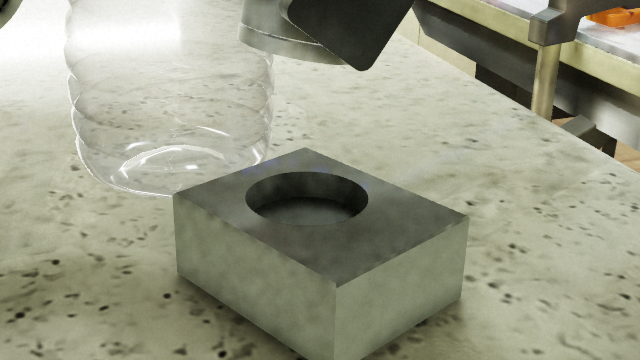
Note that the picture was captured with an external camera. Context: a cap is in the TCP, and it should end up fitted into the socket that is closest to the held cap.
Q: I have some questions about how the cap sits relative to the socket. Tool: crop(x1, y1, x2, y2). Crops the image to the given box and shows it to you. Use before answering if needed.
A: crop(140, 0, 460, 320)
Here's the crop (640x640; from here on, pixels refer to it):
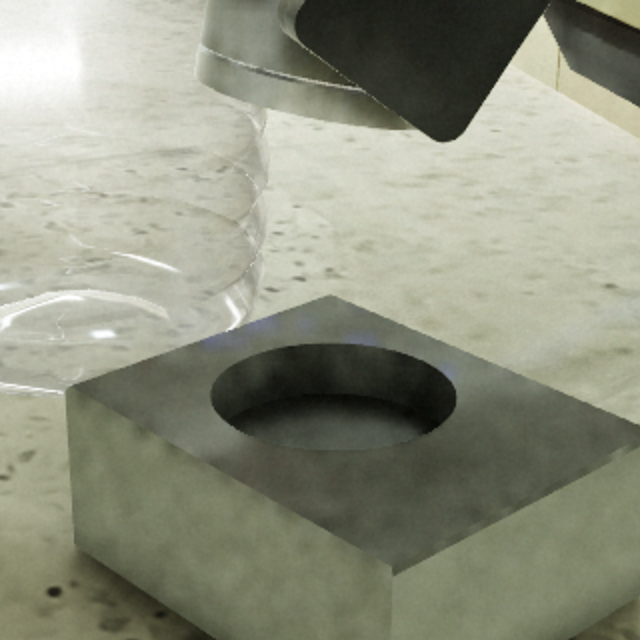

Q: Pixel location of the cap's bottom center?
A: (322, 101)

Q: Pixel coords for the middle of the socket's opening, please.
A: (333, 393)

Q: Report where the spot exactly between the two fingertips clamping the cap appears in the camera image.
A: (312, 57)

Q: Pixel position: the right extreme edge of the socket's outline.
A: (456, 395)

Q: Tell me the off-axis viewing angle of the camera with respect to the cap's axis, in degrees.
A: 80°

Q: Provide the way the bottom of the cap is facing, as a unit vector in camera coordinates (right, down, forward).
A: [-0.20, 0.92, 0.33]

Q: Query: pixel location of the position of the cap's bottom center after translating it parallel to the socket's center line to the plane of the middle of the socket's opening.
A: (319, 397)

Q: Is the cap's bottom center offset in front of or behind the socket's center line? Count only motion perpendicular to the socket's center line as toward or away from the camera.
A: in front

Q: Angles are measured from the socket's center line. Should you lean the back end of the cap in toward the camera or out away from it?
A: toward

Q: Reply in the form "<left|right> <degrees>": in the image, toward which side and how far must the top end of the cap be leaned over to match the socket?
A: left 10

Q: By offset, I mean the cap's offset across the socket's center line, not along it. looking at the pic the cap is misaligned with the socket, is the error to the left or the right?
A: to the left

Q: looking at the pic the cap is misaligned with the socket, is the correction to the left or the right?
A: to the right
